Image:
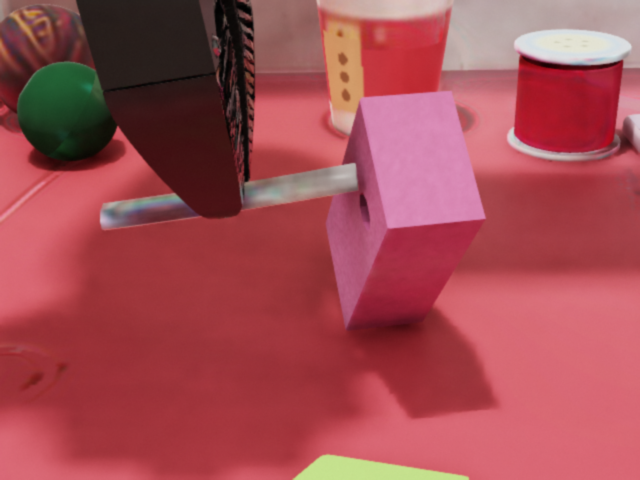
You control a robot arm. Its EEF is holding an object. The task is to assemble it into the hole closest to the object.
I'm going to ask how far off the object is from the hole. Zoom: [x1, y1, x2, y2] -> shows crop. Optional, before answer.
[220, 70, 420, 270]
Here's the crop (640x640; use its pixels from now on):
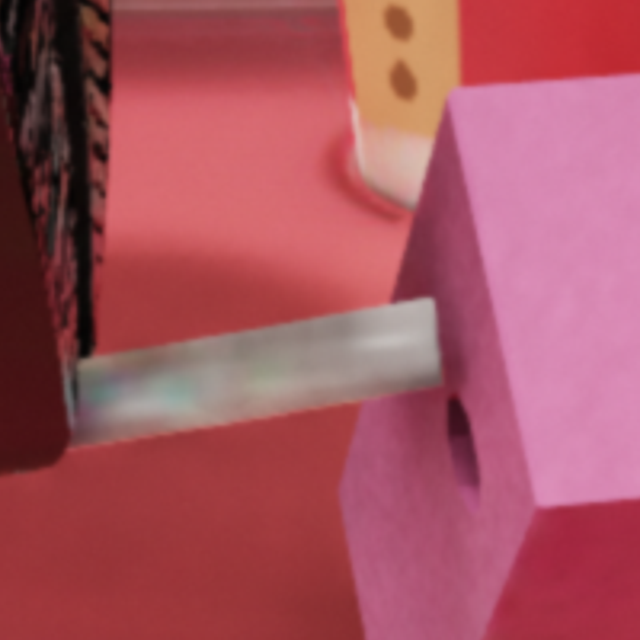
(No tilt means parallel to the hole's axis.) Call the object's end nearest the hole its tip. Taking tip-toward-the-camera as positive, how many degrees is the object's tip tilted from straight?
18 degrees
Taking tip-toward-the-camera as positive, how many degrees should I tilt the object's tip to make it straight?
-18 degrees
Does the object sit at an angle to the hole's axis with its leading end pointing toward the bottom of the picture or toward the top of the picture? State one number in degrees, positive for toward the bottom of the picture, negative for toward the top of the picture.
-3
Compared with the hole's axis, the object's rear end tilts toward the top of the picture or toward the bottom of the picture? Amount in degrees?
3° down
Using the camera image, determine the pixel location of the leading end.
x=438, y=341
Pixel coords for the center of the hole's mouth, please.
x=463, y=453
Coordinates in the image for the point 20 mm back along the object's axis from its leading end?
x=208, y=377
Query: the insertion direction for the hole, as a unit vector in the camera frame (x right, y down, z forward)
[0.98, -0.10, 0.18]
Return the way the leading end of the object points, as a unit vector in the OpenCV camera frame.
[0.98, -0.15, -0.14]
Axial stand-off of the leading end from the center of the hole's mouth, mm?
1.5 mm
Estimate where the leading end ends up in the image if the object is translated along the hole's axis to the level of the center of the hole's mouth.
x=456, y=339
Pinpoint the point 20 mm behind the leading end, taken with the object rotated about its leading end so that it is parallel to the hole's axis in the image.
x=206, y=362
